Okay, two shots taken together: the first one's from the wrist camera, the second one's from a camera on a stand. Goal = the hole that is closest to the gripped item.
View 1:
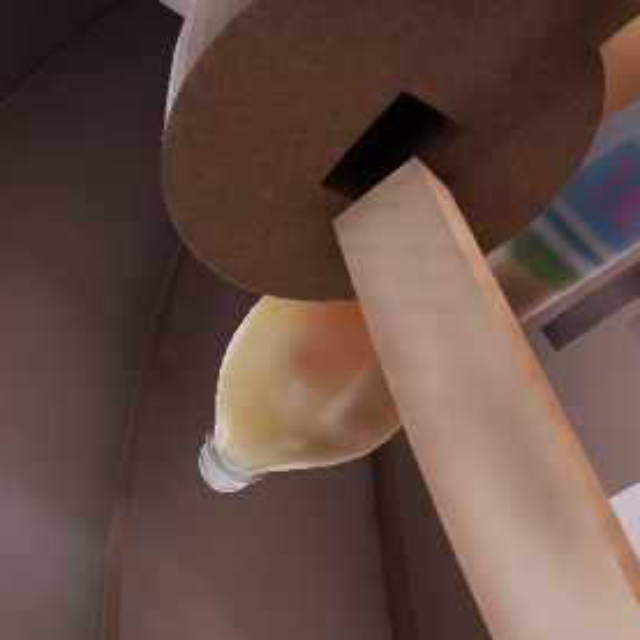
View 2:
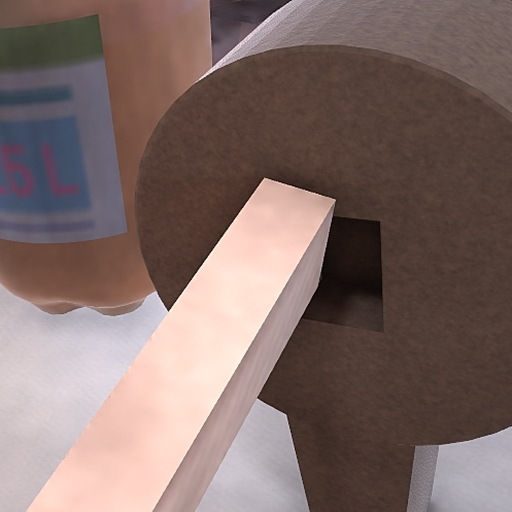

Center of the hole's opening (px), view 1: (392, 155)
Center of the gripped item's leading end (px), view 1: (391, 204)
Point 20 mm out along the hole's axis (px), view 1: (418, 227)
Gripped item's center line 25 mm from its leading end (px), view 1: (429, 294)
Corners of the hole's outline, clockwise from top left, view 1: (403, 90), (467, 129), (384, 211), (318, 185)
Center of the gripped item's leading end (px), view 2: (292, 233)
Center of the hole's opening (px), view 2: (336, 273)
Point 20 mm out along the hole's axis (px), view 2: (293, 345)
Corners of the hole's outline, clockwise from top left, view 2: (287, 211), (380, 221), (384, 332), (298, 317)
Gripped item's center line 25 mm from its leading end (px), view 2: (231, 330)
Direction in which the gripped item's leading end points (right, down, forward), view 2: [0.48, -0.60, 0.65]
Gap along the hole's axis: 1.9 mm
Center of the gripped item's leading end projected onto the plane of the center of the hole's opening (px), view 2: (296, 227)
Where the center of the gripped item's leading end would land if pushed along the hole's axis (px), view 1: (389, 198)
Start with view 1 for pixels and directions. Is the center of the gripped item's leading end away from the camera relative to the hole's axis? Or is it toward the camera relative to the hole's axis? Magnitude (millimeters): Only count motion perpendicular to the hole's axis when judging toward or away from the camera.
Away, 10.0 mm
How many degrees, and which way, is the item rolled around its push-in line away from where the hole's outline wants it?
14° clockwise.
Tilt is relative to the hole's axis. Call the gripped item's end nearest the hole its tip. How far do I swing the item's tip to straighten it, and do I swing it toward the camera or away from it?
2°, toward the camera
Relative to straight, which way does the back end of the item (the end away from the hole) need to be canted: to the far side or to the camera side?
Far side
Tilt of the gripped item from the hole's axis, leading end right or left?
Left
